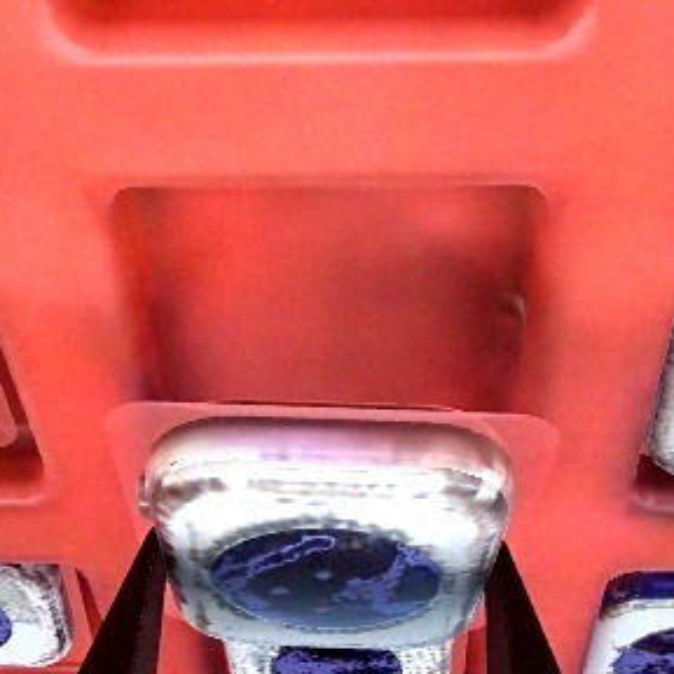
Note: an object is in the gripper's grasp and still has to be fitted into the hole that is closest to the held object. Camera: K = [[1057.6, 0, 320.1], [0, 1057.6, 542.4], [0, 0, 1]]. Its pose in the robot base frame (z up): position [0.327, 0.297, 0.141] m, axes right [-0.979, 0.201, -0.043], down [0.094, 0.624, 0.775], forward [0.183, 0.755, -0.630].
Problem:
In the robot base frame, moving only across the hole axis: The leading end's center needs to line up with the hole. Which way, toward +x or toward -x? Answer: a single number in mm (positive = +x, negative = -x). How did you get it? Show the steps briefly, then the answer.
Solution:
Move to the right ≈ -0.5 mm, along [-0.97, 0.23, 0.00]
Move further from the camera ≈ 5.9 mm, along [0.23, 0.97, 0.00]
x: -0.5 × -0.97 + 5.9 × 0.23 = 1.8 mm
So: 1.8
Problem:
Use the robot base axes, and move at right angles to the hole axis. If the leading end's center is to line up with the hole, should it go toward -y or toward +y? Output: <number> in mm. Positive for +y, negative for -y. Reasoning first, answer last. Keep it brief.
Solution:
Move to the right ≈ -0.5 mm, along [-0.97, 0.23, 0.00]
Move further from the camera ≈ 5.9 mm, along [0.23, 0.97, 0.00]
y: -0.5 × 0.23 + 5.9 × 0.97 = 5.6 mm
So: 5.6
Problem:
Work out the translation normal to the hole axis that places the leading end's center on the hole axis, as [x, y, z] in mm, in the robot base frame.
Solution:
[1.9, 5.6, 0.0]
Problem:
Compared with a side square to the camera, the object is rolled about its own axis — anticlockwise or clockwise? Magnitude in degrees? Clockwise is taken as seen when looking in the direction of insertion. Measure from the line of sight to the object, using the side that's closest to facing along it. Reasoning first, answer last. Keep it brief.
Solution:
Across its leading end, its midline runs from (163, 500) to (495, 512)
Square to the camera, that would run from (163, 500) to (495, 512)
So it's rolled about 0°
So: 0°
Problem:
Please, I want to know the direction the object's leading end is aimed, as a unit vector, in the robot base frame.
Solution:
[-0.03, -0.19, -0.98]
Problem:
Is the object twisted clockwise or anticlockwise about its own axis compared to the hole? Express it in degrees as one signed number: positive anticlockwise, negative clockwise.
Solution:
-4
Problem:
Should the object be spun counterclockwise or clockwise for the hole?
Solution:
Counterclockwise
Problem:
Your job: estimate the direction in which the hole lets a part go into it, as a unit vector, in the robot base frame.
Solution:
[0.00, 0.00, -1.00]
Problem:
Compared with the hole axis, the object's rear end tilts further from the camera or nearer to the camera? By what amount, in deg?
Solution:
further, 11°
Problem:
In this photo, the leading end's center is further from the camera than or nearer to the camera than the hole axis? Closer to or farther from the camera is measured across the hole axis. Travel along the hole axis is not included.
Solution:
nearer
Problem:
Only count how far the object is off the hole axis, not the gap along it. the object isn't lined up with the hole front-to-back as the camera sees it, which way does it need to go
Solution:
back, away from the camera
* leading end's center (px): (329, 506)
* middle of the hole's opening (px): (332, 367)
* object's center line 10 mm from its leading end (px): (326, 583)
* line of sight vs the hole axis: 42°
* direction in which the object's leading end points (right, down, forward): [0.03, -0.88, 0.47]
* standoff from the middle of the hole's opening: 30.9 mm
